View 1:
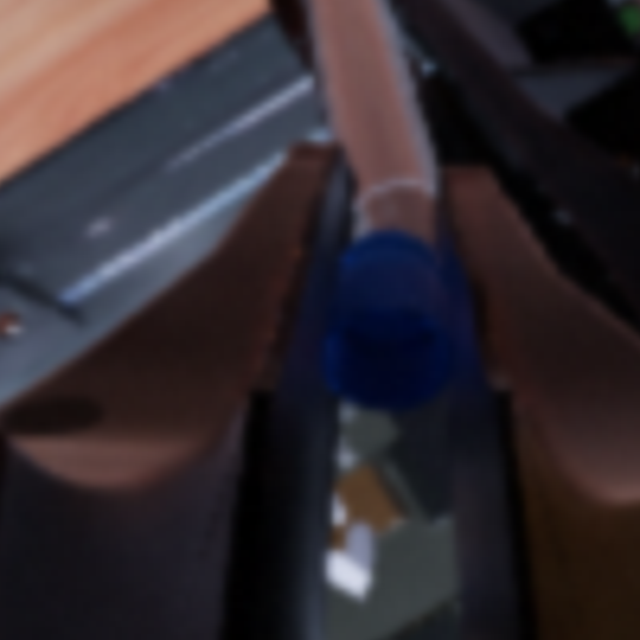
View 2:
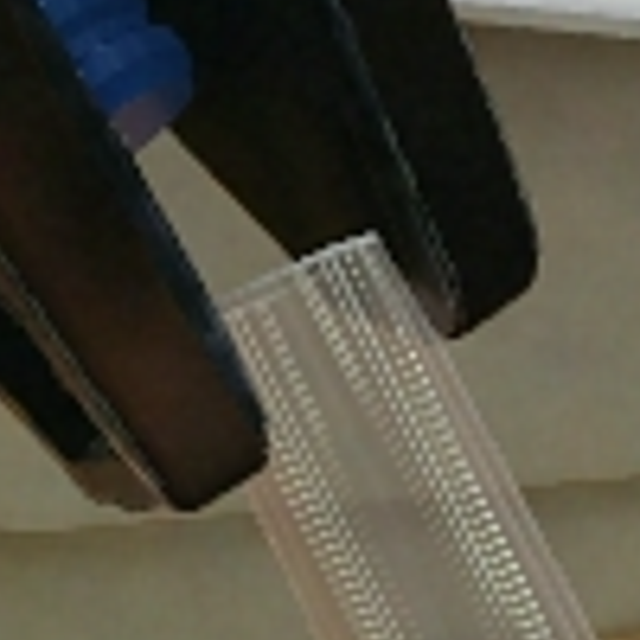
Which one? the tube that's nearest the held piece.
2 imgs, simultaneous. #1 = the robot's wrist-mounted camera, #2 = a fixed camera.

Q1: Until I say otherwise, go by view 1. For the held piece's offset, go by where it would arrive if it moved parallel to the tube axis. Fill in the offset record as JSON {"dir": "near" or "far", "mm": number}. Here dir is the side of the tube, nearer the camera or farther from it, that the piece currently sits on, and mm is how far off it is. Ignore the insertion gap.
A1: {"dir": "near", "mm": 3.7}

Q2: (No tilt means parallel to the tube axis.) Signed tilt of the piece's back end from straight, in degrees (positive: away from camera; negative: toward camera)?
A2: -11°

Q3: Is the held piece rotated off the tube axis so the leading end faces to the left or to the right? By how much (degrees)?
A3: 8 degrees right

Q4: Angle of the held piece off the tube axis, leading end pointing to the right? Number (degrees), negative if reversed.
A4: 8

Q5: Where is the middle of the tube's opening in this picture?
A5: (399, 224)

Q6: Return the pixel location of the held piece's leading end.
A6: (390, 266)

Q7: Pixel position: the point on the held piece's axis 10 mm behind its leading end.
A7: (388, 320)

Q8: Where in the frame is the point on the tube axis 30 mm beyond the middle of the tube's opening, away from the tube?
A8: (447, 420)

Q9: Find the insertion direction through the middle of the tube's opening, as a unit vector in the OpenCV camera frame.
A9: [-0.17, -0.59, 0.79]

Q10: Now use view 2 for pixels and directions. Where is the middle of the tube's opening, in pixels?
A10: (276, 282)

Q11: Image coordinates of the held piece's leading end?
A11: (126, 133)

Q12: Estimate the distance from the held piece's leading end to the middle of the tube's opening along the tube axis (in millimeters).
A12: 10.6

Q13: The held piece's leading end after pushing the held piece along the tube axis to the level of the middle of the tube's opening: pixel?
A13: (214, 315)

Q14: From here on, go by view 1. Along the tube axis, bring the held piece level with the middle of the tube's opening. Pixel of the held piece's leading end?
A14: (376, 203)
